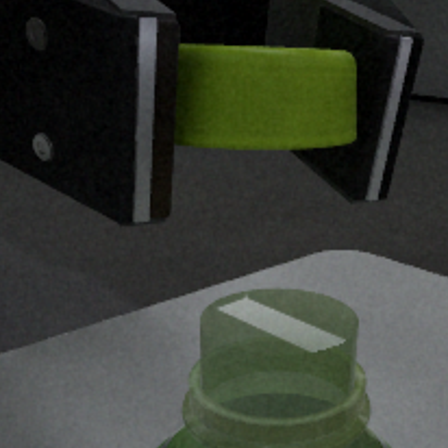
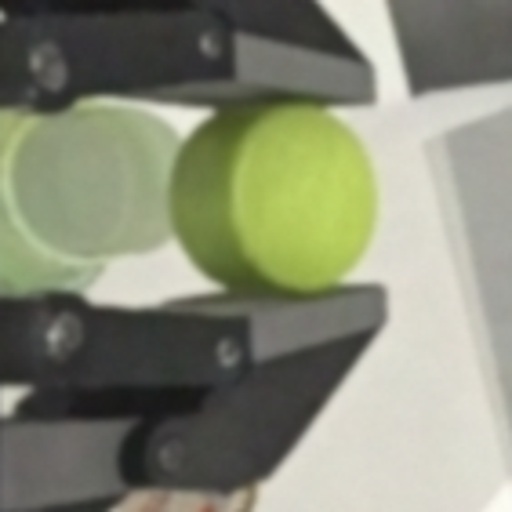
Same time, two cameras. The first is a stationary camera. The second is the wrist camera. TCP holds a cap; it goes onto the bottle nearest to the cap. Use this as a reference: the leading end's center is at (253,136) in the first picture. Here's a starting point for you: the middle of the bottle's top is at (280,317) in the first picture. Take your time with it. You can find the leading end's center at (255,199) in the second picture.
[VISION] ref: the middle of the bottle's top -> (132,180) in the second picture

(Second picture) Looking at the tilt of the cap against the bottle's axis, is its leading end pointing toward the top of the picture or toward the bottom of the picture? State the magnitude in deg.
0 degrees
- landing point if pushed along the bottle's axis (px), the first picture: (251,318)
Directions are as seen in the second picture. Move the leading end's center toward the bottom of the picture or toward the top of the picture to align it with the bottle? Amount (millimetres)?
up, 4 mm
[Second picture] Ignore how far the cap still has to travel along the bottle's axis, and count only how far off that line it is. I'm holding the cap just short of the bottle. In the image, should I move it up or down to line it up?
up
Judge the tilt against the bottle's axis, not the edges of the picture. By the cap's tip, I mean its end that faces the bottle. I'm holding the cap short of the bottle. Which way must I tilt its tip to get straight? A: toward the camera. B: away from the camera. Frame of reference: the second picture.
A
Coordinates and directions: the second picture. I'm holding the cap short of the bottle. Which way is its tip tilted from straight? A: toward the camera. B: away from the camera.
B
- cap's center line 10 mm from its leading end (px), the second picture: (302,198)
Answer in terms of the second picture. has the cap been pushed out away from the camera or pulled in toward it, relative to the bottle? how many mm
pulled in toward the camera, 2 mm
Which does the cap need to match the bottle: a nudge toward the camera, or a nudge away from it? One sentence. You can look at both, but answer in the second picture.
It needs a nudge away from the camera.
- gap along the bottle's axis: 29 mm
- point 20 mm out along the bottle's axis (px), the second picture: (219,175)
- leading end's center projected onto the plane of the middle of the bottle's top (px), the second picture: (123,205)
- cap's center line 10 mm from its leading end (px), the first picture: (252,64)
